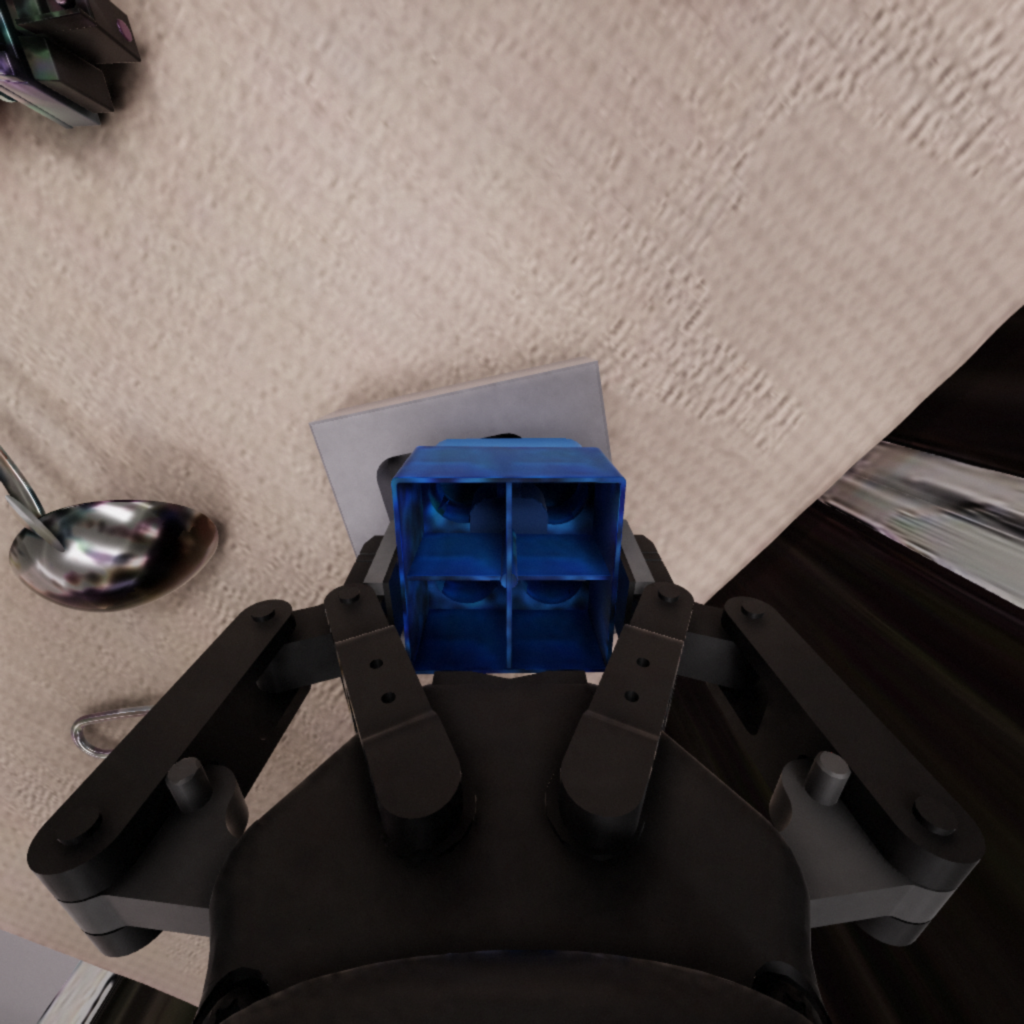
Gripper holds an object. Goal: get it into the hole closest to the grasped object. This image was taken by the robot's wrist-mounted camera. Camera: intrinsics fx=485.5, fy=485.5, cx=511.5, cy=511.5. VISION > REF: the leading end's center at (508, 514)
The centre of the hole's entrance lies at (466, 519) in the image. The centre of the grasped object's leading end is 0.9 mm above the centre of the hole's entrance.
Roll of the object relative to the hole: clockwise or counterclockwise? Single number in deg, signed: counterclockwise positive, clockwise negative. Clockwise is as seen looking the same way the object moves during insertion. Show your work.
Across its leading end, its midline runs from (433, 514) to (583, 514)
Matched to the hole, that would run from (435, 528) to (582, 499)
So it's rolled about 12° clockwise
Final answer: -12
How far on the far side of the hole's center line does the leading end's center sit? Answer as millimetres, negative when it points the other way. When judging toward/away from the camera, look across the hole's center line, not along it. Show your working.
Leading end at (508, 514), hole at (466, 519)
Gap along the axis ≈ 0.9 mm
Pushed straight in, it lands at (508, 513)
Its miss has a component of 11.0 px to the near side
Scale that way ≈ 2.35 px/mm
Offset = 11.0 / 2.35 = 4.7 mm
Final answer: -4.7
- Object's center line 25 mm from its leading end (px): (508, 539)
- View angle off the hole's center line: 22°
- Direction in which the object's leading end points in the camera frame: [-0.01, -0.34, 0.94]
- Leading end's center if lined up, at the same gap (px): (466, 520)
